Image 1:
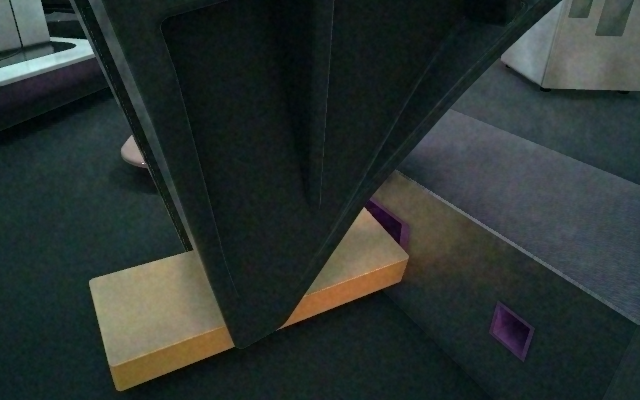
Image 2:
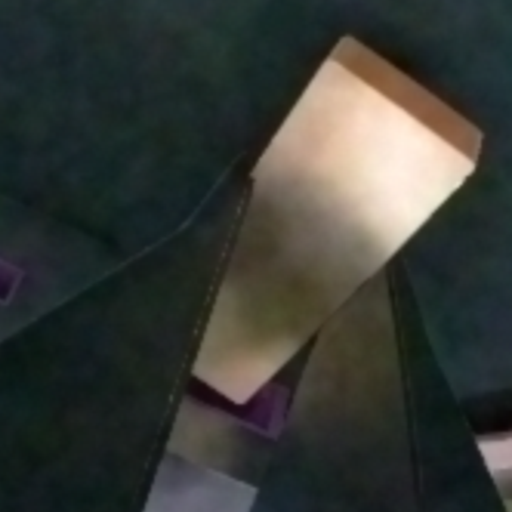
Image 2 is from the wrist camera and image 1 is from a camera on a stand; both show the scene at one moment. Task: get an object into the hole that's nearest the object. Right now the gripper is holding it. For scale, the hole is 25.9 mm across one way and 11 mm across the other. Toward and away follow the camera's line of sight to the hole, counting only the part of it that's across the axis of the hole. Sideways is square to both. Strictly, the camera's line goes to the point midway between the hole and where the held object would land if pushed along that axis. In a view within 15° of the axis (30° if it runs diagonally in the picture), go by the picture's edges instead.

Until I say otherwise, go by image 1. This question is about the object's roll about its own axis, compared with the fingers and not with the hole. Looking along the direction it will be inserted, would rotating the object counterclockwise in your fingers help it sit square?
Yes

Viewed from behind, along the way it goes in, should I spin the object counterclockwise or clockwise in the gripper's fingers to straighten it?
counterclockwise

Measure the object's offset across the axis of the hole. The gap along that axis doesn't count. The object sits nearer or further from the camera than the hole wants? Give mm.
Nearer, 2.2 mm.

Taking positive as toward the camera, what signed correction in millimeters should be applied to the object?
-2.2 mm

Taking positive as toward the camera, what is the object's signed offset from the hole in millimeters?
+2.2 mm

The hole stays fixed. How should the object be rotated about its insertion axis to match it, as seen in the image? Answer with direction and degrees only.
counterclockwise 11 degrees

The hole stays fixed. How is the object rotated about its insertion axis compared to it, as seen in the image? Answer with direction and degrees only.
clockwise 11 degrees

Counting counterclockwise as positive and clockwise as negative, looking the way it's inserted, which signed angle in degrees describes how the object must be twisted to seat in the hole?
11°

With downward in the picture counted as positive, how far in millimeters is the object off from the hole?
+6.5 mm

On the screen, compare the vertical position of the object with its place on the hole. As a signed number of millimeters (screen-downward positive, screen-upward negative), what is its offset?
+6.5 mm
